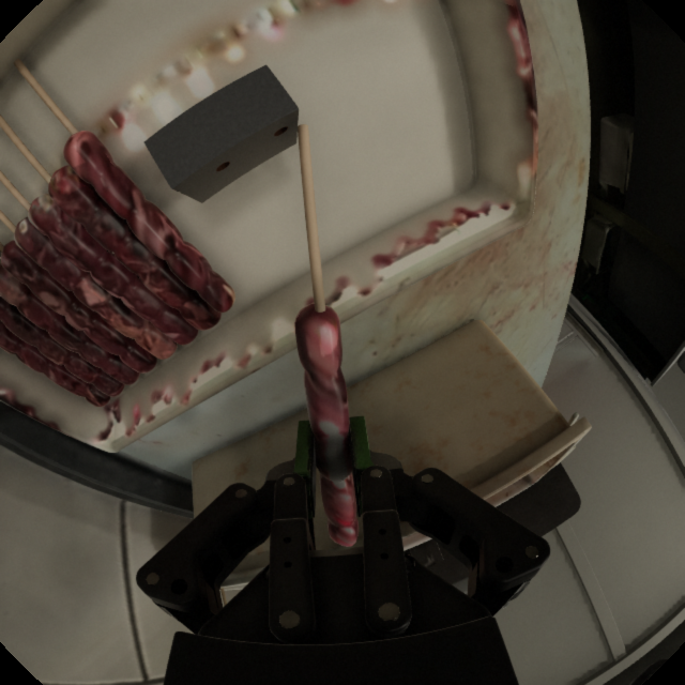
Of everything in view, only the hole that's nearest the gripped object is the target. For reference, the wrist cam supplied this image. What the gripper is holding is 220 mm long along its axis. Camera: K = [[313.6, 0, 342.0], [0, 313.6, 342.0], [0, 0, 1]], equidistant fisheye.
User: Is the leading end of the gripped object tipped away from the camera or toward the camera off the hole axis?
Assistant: away
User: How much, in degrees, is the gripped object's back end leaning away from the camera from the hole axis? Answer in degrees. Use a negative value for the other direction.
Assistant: -3.6
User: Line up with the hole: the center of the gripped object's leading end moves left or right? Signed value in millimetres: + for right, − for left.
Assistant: -7.9
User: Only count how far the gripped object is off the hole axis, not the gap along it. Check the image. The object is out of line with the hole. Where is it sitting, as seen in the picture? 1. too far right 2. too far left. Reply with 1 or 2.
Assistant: 1
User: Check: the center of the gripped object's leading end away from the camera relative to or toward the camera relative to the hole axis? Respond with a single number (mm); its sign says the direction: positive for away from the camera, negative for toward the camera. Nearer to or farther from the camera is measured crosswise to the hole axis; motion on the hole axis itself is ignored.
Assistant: 0.7
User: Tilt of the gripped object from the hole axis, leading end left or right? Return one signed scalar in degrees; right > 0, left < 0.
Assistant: 26.0
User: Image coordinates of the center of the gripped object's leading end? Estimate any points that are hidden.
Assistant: x=302, y=125
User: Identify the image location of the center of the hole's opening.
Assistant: x=281, y=131
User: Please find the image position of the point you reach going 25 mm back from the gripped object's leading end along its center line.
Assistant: x=308, y=187
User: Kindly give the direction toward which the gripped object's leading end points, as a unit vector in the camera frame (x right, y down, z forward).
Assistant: [-0.08, -0.94, -0.33]
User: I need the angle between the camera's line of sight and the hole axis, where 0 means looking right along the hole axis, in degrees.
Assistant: 70.3
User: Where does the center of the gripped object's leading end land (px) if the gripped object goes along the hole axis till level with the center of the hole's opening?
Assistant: x=299, y=120
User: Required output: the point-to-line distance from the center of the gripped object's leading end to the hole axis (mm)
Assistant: 7.9
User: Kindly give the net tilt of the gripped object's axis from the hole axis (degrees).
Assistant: 26.3
